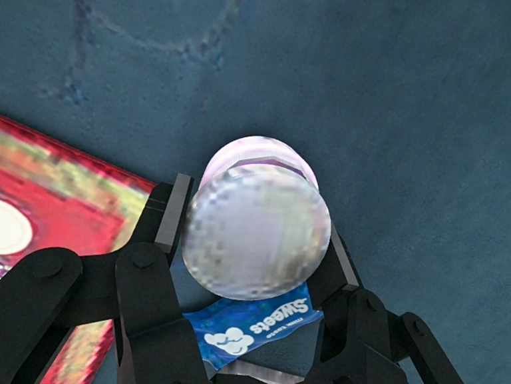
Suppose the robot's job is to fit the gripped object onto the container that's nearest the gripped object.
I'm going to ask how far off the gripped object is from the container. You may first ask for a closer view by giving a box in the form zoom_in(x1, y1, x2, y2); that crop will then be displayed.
zoom_in(150, 90, 370, 310)
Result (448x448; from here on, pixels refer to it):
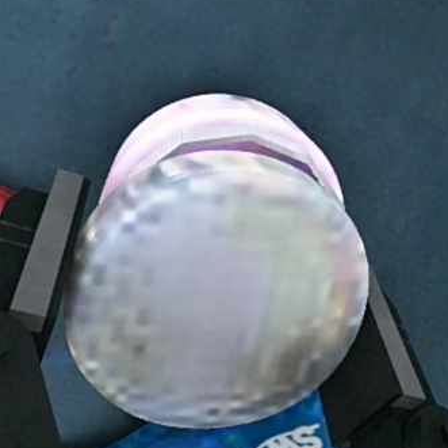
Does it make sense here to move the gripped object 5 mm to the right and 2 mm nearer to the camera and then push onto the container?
No. Swing the gripped object's back end 4.0° to the left, pivoting on its leading end. Then make that move, and slide it straight on.
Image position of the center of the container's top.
(229, 251)
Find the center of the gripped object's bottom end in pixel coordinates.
(215, 287)
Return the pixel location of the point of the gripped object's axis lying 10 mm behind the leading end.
(223, 316)
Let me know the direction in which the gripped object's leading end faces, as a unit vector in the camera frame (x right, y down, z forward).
[-0.15, -0.40, 0.90]
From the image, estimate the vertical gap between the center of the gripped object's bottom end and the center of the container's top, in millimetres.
9
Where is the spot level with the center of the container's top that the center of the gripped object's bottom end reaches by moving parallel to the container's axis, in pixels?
(211, 264)
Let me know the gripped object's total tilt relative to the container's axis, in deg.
4.1
